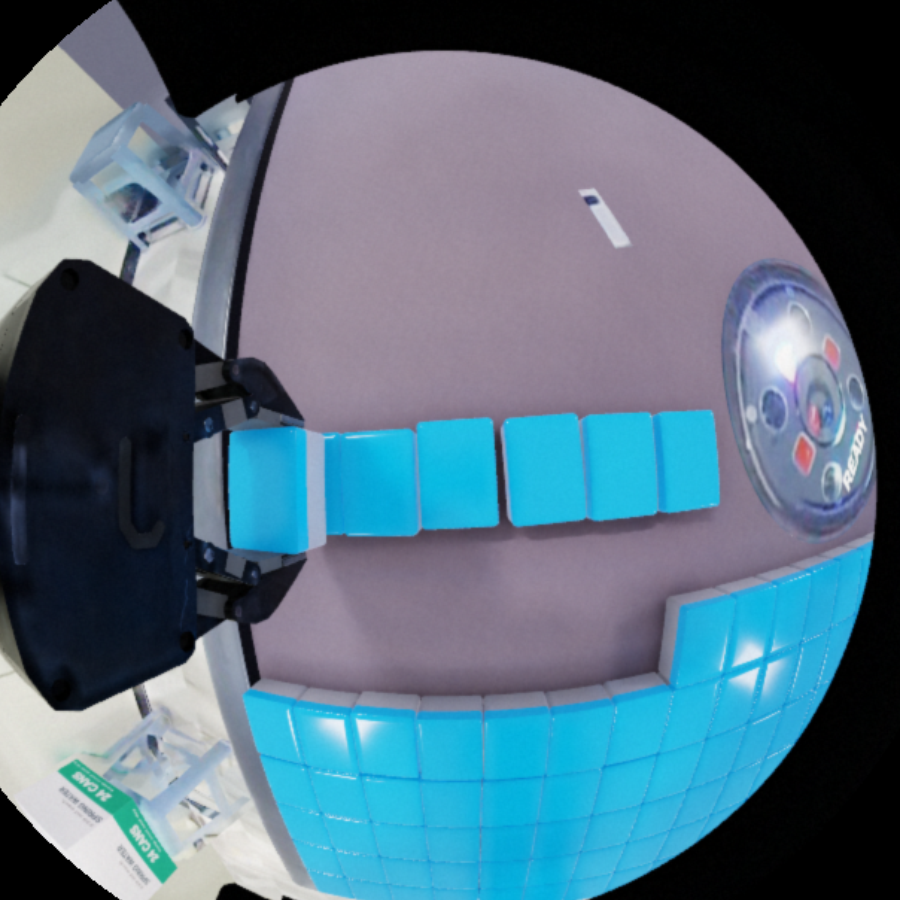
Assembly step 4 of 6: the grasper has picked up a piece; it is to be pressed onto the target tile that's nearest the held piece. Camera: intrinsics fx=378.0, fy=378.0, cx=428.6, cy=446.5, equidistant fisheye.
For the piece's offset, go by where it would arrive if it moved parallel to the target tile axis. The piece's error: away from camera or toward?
Away from the camera.

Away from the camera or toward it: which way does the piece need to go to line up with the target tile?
toward

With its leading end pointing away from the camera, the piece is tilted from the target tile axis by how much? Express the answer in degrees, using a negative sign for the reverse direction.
-4
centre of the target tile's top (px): (307, 484)
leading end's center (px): (292, 489)
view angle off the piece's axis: 32°
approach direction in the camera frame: [0.12, 0.08, 0.99]
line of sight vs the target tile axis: 25°
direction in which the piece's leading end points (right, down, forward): [0.19, 0.09, 0.98]
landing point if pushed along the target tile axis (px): (303, 488)
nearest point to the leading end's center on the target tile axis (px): (295, 485)
